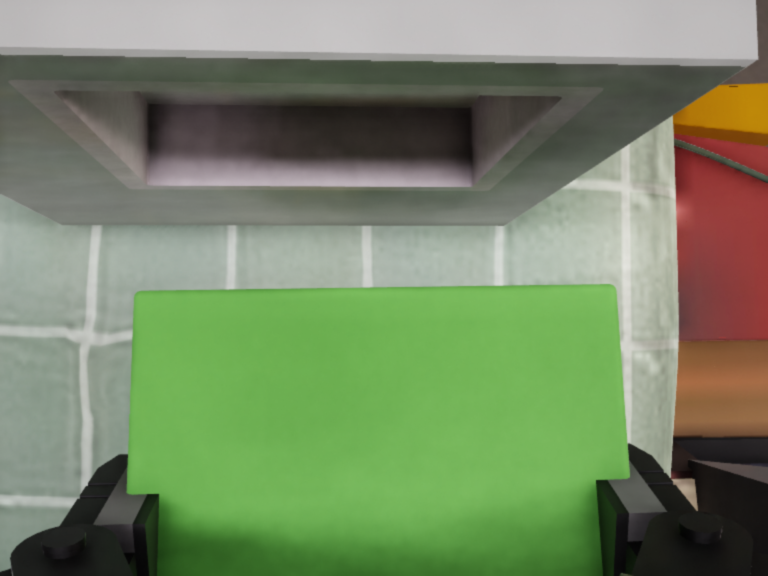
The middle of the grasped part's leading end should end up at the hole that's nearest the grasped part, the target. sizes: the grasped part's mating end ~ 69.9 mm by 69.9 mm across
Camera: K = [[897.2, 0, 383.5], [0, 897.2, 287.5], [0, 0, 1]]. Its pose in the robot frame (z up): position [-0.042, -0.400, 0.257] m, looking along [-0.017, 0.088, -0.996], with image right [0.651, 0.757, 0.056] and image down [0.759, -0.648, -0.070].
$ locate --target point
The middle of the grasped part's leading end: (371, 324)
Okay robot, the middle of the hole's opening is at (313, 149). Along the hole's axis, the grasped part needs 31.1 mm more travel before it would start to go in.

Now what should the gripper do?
Swing the grasped part's rear end 8° to the far side, pivoting on its leading end. Twist it 2° clockwise, as seen from its rear end. Shift the grasped part 10 mm left and 5 mm to the near side. Then guide it straight in.
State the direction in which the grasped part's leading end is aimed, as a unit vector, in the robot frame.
[-0.76, 0.64, -0.14]
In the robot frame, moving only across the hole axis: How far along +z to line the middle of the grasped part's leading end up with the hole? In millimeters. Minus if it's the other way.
4
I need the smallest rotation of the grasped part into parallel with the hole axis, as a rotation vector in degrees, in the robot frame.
[5, 6, 0]
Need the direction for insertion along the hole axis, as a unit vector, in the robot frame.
[-0.76, 0.64, 0.00]
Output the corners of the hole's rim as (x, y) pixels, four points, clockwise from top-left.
(51, 89), (563, 96), (474, 187), (147, 185)
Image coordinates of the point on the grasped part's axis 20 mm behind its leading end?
(373, 436)
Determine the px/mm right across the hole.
5.6
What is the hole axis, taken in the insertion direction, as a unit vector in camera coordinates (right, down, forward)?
[-0.01, -1.00, 0.07]
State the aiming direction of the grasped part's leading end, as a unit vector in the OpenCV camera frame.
[-0.02, -0.98, 0.21]
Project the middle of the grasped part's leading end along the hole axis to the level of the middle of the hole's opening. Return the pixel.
(370, 155)
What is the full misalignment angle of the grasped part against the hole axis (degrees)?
8
